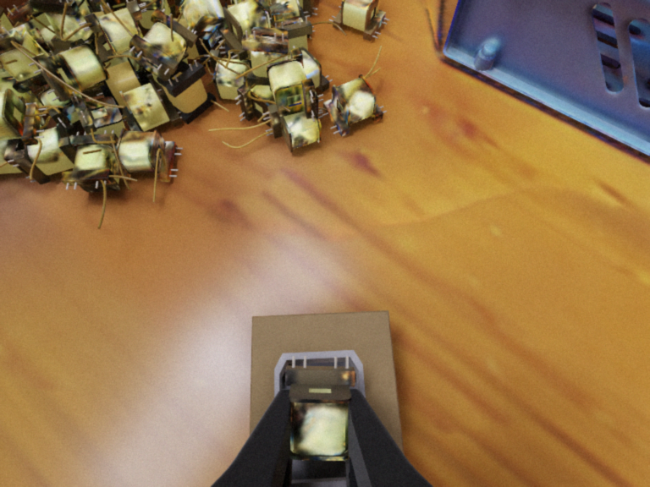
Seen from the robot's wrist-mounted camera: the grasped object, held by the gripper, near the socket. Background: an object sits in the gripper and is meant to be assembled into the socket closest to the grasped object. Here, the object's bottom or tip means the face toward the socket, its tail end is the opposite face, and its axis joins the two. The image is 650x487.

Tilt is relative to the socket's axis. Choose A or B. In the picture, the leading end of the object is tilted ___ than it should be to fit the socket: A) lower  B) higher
B
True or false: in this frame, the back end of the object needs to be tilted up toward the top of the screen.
True
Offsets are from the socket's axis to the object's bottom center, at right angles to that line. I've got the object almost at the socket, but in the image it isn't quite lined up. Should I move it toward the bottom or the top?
bottom
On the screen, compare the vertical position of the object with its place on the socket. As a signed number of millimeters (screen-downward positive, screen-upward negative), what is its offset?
-2.4 mm
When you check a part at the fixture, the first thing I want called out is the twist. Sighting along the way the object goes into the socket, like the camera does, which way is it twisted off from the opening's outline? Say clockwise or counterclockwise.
clockwise
